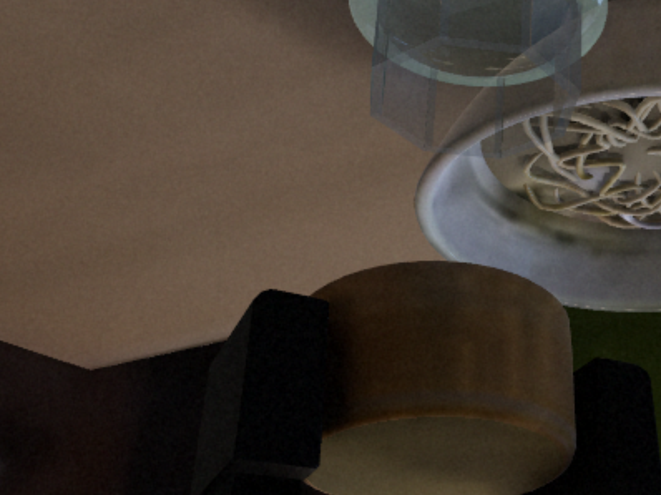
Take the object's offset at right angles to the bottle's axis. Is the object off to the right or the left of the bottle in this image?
The left
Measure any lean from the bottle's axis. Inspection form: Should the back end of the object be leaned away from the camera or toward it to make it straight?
The back end should be leaned 8° away from the camera.
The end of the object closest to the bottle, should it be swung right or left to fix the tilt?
It should be swung right.
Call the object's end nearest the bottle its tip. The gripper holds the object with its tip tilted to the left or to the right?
The tip is tilted to the left.
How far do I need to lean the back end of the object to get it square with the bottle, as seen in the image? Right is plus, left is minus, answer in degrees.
-5°
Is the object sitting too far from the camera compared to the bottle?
Yes
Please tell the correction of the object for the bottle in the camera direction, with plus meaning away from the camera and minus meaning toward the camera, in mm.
-5.1 mm
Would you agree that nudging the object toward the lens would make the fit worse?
No
